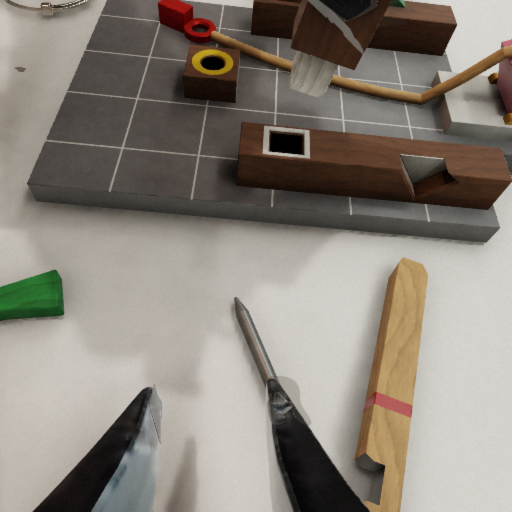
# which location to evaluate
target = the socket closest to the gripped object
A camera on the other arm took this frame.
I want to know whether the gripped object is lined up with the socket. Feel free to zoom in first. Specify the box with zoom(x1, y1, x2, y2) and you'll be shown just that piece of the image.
zoom(170, 0, 400, 230)
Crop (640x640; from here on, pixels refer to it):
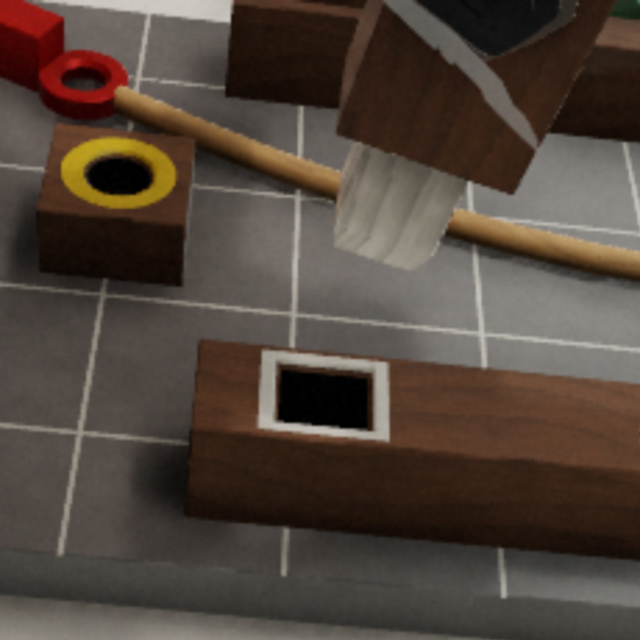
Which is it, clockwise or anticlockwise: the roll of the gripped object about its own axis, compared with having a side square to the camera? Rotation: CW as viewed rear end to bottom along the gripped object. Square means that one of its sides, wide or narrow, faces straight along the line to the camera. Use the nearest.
anticlockwise
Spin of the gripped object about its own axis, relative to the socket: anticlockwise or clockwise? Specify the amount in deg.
5 degrees clockwise
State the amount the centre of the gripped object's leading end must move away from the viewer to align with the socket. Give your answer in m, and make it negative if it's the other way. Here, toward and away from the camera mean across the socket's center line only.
+0.0029
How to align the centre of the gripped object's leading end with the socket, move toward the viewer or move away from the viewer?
away
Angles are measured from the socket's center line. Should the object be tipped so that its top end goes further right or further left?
left
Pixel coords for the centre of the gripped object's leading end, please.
(375, 239)
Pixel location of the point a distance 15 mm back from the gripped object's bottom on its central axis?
(424, 126)
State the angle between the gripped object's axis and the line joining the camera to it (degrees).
56
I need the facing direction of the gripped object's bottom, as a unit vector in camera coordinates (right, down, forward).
[-0.27, 0.50, 0.82]
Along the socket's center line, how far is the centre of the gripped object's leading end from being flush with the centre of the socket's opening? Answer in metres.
0.0277 m
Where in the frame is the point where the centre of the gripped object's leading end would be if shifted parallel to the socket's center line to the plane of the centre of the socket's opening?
(339, 412)
